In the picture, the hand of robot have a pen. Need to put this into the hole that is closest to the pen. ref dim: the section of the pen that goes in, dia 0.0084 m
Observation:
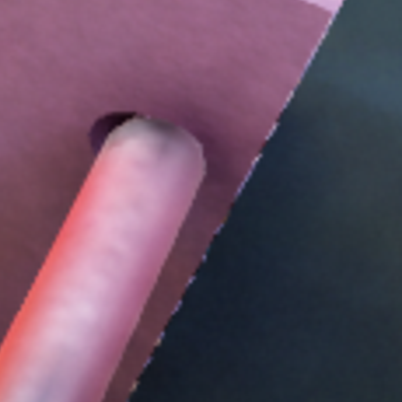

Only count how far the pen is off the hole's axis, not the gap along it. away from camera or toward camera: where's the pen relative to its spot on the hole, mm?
toward camera, 4.8 mm

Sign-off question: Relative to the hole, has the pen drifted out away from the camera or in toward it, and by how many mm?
In toward the camera, 4.8 mm

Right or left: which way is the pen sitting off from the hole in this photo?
right

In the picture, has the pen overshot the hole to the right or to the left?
It has overshot to the right.
